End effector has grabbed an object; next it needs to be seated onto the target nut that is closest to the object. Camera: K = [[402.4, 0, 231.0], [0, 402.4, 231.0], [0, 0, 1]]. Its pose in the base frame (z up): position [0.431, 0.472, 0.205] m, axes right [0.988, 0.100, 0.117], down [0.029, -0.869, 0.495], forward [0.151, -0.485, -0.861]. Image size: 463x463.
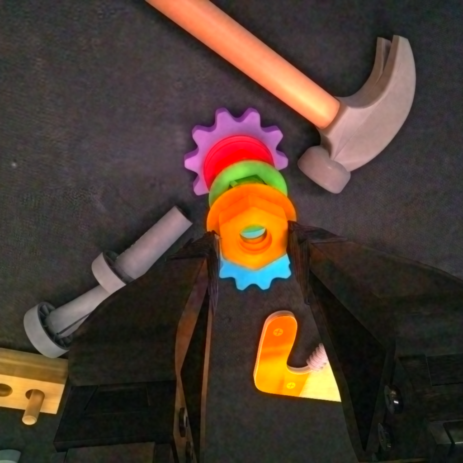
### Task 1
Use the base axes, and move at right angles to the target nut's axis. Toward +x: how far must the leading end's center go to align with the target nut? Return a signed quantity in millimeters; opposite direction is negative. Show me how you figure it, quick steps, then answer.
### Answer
Move to the right ≈ 2.3 mm, along [0.91, 0.41, 0.00]
Move further from the camera ≈ 0.9 mm, along [0.41, -0.91, 0.00]
x: 2.3 × 0.91 + 0.9 × 0.41 = 2.5 mm
So: 2.5
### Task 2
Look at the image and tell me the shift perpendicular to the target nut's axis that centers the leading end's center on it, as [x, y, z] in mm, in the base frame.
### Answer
[2.4, 0.1, 0.0]
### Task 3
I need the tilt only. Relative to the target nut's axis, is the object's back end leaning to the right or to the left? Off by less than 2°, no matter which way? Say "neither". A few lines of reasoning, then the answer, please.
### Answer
Leading end at [251, 223]
10 mm back along its center line: [253, 237]
If it were straight, that would be at [255, 236]
The difference has a component of 2.1 px to the left
At about 2.75 px/mm, that's 2.1 / 2.75 = 0.8 mm
Its back end leans asin(0.8 / 10) = 5° that way, so its leading end points to the right
So: left
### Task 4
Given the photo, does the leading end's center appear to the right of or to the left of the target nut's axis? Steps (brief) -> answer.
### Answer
Leading end at [251, 223], target nut at [248, 198]
Gap along the axis ≈ 22.2 mm
Pushed straight on, it lands at [243, 198]
Its miss has a component of 5.2 px to the left
Scale that way ≈ 2.31 px/mm
Offset = 5.2 / 2.31 = 2.3 mm
So: left
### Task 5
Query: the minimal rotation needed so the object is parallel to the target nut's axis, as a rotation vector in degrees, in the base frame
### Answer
[-2, 4, 0]
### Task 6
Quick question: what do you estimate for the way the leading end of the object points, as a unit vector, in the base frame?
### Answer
[0.07, 0.03, -1.00]
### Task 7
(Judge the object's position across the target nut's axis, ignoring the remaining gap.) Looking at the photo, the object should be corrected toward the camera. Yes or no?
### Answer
No
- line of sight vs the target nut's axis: 27°
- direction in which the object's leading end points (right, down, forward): [-0.04, -0.52, 0.86]
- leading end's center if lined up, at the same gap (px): [257, 223]
